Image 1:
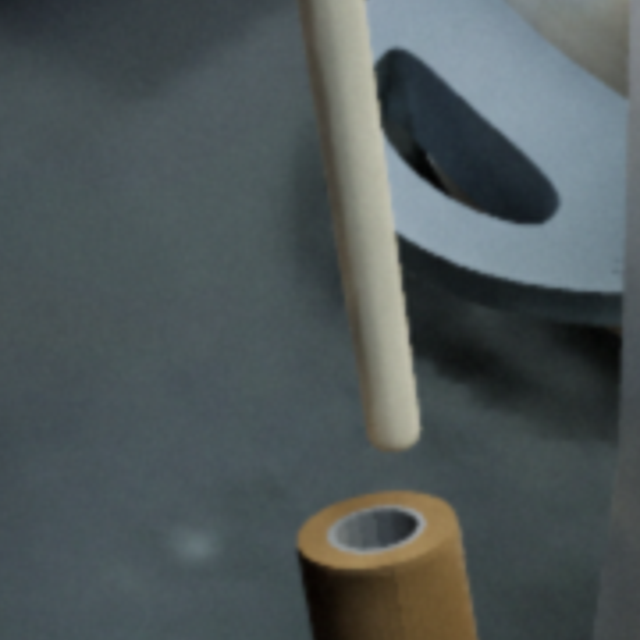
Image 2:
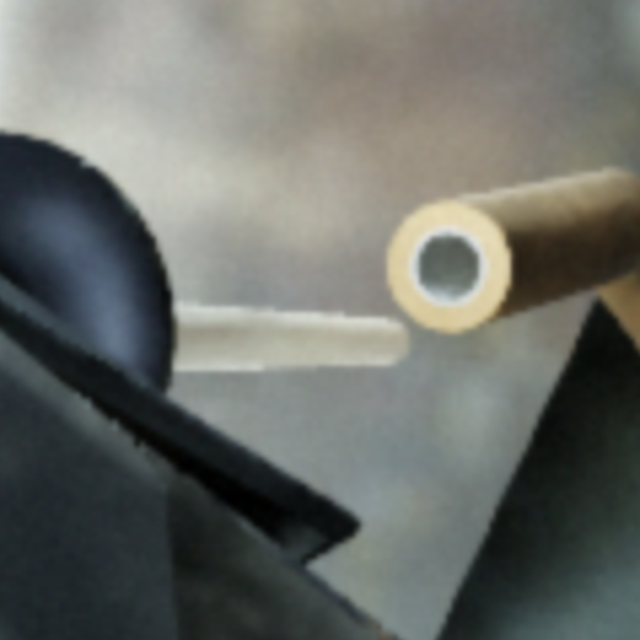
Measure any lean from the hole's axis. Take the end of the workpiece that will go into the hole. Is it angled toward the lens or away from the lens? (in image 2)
Away from the lens
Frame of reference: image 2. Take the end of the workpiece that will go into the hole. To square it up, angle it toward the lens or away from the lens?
Toward the lens
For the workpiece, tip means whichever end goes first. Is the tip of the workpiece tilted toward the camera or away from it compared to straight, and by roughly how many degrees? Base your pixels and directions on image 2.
Away from the camera, 3°
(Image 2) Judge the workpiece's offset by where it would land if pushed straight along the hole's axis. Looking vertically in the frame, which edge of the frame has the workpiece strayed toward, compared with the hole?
The bottom edge
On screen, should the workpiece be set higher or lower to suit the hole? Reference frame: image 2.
higher
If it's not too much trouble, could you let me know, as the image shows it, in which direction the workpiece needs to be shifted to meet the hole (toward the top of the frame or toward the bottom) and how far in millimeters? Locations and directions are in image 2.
Toward the top of the frame, 5 mm
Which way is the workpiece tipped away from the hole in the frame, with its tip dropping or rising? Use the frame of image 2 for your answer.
dropping
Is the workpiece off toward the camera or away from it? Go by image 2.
away
